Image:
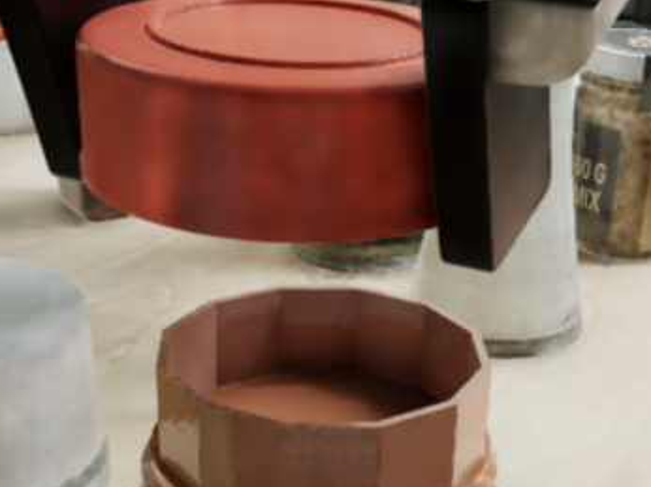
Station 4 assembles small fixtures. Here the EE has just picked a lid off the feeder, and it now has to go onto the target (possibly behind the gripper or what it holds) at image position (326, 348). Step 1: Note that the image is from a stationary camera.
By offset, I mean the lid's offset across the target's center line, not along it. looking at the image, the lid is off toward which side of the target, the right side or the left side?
the left side
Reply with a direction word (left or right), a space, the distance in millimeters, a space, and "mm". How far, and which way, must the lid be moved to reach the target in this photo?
right 5 mm
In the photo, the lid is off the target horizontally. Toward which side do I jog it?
The right side
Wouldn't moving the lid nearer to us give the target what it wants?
No
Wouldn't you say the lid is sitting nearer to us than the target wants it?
Yes
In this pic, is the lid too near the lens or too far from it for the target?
Too near
